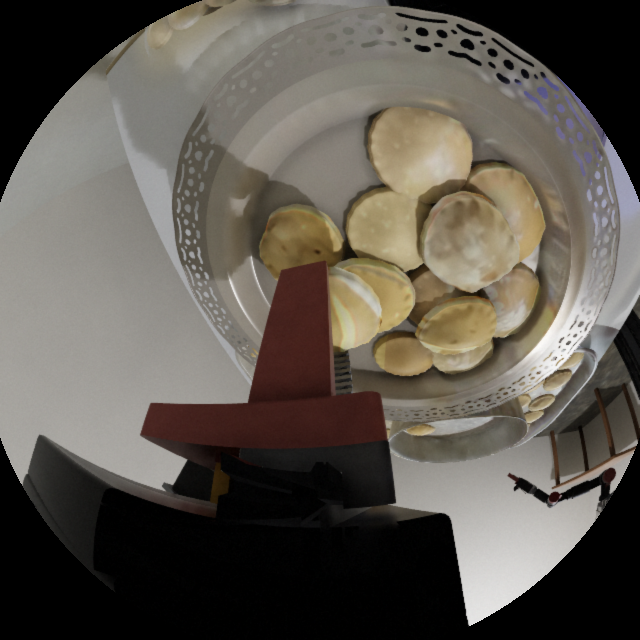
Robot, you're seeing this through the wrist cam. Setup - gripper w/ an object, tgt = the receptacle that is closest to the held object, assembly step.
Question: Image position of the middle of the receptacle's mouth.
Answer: (380, 300)

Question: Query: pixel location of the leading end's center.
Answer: (332, 315)

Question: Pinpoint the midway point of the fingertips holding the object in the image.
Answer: (320, 321)

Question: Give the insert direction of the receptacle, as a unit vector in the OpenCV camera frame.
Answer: [0.27, -0.67, 0.69]

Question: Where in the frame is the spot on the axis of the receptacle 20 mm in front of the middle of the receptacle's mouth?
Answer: (377, 325)

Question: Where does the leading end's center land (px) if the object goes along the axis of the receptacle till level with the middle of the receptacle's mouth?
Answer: (340, 291)

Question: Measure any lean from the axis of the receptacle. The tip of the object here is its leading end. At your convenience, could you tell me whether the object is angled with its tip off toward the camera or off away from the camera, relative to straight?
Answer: Toward

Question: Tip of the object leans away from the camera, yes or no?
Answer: No
